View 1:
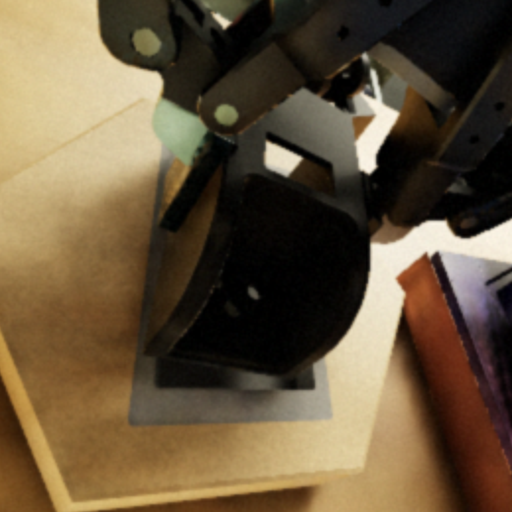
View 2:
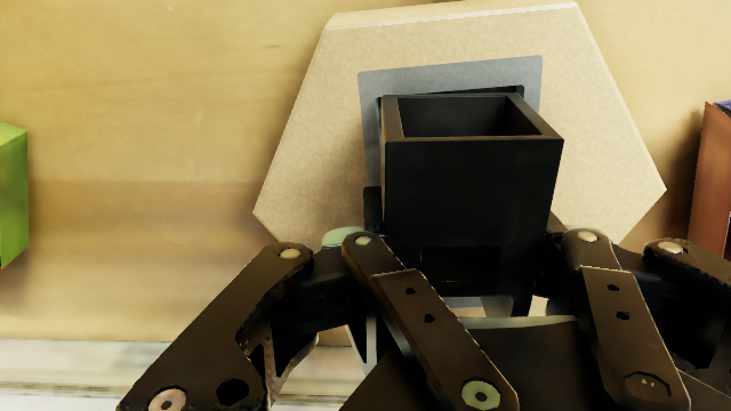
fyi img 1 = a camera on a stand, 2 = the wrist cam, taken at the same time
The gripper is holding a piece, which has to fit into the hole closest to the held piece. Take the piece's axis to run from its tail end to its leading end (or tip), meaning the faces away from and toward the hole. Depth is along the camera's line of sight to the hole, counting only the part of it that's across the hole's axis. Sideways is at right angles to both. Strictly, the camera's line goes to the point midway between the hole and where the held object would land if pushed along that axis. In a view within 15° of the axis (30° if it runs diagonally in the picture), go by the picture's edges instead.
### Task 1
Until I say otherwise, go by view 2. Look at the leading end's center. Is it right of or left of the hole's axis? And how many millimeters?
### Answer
Left, 3 mm
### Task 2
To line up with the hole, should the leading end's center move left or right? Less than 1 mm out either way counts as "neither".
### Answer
Right
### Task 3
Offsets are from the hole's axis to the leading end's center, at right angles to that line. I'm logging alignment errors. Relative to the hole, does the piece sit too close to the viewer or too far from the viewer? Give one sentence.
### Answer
It sits too close to the viewer.
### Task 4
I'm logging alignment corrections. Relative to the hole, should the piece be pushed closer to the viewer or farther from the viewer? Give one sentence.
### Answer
It should be pushed farther from the viewer.
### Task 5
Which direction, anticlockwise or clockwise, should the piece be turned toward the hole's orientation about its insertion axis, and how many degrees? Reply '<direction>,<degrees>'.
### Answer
anticlockwise,5
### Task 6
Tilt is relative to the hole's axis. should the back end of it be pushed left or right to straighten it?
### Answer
left
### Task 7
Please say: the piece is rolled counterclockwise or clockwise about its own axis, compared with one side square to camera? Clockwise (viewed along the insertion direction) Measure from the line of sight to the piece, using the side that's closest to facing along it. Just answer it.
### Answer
Clockwise
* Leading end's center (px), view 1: [234, 250]
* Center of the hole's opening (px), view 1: [240, 262]
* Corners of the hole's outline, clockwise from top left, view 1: [176, 151], [293, 187], [315, 390], [153, 387]
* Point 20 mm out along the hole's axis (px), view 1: [266, 231]
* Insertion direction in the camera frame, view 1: [-0.54, 0.53, 0.65]
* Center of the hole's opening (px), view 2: [450, 202]
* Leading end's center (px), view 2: [441, 202]
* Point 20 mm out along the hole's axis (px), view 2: [455, 232]
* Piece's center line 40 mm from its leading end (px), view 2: [461, 267]
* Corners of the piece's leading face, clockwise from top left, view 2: [381, 93], [518, 92], [489, 289], [379, 290]
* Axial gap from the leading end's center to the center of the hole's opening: 3 mm
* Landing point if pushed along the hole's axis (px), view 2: [440, 198]
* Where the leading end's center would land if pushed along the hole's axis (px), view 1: [231, 255]
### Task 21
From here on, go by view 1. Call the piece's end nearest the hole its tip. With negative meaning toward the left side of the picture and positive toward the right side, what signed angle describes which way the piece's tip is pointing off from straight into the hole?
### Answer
-3°
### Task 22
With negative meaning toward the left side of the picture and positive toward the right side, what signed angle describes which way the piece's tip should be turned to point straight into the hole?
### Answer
+3°
